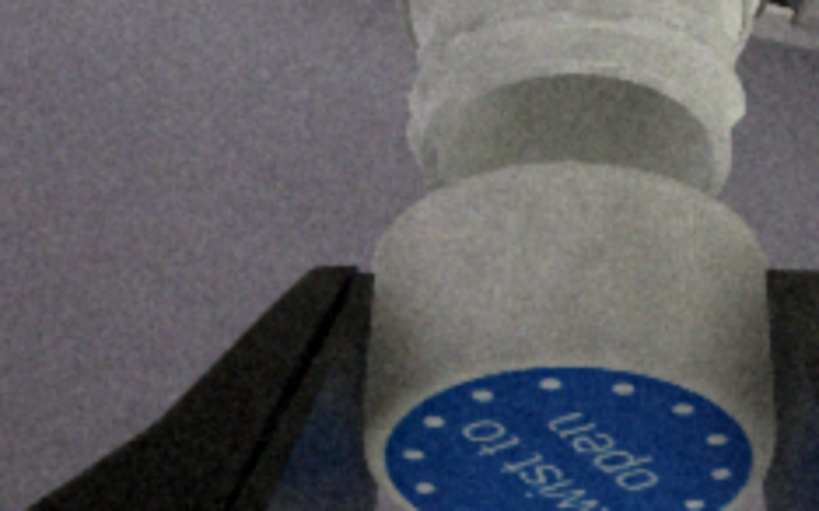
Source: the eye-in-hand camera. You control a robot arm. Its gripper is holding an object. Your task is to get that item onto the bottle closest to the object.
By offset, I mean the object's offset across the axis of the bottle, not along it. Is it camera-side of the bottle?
No.

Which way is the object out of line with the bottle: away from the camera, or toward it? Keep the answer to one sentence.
It is out of line away from the camera.
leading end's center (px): (570, 280)
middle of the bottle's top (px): (575, 163)
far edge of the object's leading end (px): (568, 384)
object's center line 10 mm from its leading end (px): (569, 396)
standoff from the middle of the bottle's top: 10 mm
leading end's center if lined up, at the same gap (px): (573, 266)
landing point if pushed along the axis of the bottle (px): (572, 178)
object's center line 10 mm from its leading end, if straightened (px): (568, 397)
